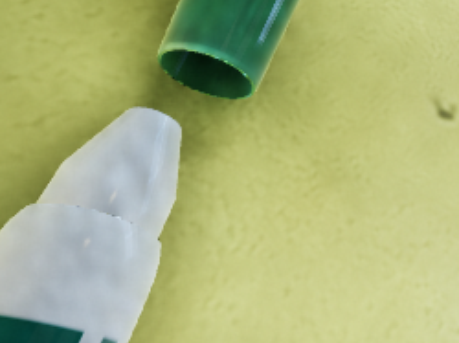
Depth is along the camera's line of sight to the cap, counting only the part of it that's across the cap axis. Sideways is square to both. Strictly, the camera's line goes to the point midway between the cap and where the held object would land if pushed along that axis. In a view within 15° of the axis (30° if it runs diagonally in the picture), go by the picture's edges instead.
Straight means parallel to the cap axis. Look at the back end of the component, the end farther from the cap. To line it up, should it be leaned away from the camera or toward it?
Away
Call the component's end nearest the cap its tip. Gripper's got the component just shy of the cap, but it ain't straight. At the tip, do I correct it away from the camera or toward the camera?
Toward
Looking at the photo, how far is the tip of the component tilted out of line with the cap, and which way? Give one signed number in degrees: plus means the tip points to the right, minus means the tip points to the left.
2°
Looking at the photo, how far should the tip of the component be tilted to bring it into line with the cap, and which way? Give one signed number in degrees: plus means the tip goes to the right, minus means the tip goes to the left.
-2°
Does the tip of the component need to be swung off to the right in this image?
No.
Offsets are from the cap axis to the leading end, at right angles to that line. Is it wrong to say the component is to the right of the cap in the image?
Yes
